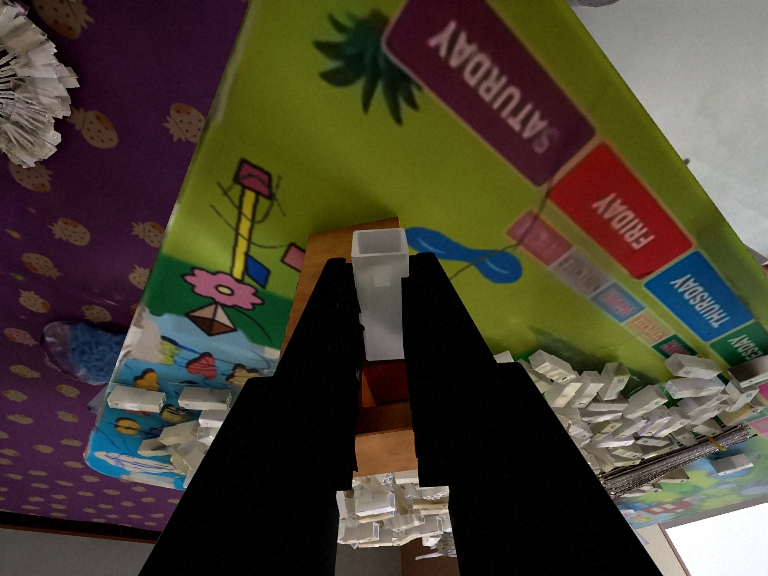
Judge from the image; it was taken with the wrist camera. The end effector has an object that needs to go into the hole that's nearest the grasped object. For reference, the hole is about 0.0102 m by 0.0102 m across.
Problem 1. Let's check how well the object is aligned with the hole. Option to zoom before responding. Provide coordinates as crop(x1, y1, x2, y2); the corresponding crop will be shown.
crop(220, 180, 510, 470)
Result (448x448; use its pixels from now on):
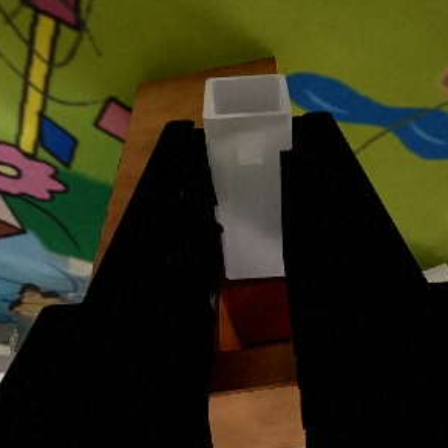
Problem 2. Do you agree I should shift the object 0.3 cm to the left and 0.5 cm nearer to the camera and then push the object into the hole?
Not yet. Swing the object's rear end 9 deg to the left, pivoting on its leading end. Then make that move, and push it straight in.
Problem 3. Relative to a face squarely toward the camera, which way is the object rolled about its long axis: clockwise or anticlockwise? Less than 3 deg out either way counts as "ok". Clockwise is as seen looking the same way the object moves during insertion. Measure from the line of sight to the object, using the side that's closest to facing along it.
ok
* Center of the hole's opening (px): (253, 314)
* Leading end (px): (256, 254)
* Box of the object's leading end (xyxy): [226, 231, 289, 279]
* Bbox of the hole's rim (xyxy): [219, 279, 292, 352]
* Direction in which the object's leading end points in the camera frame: [0.05, 0.80, 0.60]
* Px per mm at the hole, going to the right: 7.0
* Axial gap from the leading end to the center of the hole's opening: 0.6 cm
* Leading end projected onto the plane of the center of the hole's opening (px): (264, 280)
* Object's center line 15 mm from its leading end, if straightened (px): (234, 178)
